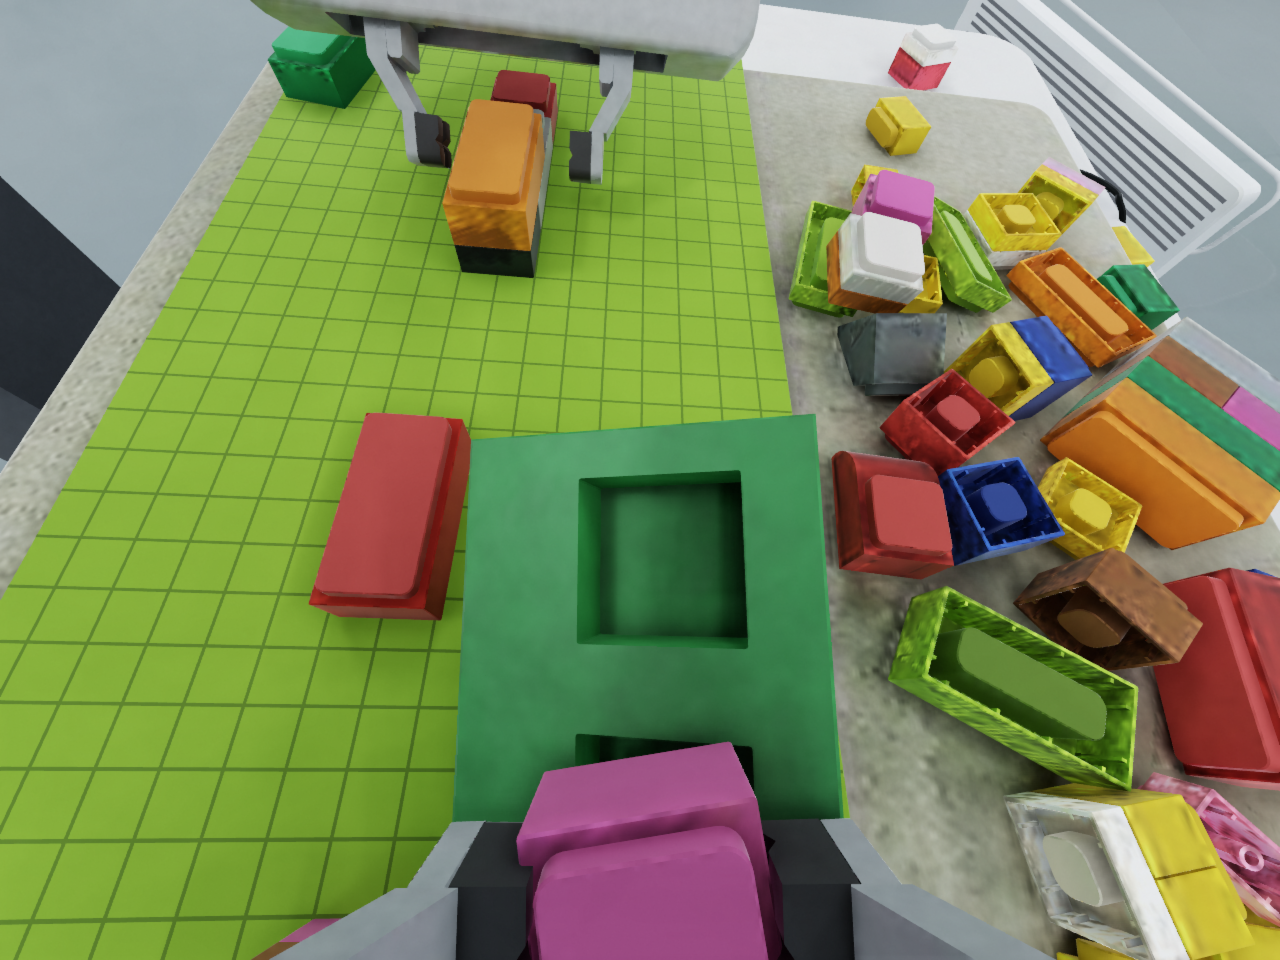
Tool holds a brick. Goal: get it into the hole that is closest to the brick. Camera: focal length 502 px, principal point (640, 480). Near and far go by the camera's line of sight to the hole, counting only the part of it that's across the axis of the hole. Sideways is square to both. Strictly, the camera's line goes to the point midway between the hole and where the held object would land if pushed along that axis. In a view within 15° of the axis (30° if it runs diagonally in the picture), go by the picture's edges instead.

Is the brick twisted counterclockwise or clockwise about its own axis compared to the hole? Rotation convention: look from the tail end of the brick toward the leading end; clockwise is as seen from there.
Counterclockwise
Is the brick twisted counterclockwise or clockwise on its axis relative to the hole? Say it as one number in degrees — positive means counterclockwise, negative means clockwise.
8
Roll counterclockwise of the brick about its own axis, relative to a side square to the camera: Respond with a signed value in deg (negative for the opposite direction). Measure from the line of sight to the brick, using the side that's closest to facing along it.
7
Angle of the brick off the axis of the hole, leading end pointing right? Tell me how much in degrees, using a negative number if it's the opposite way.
-14
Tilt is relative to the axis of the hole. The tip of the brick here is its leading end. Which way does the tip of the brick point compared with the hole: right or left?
Left
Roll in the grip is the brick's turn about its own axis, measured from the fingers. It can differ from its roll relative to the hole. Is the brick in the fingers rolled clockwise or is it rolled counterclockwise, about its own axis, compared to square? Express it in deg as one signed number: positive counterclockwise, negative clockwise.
8
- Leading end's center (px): (652, 857)
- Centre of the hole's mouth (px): (661, 839)
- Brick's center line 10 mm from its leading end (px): (653, 900)
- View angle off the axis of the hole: 28°
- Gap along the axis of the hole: 6.0 mm
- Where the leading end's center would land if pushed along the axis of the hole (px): (659, 838)
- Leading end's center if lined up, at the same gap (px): (654, 858)
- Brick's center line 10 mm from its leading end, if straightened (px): (637, 896)
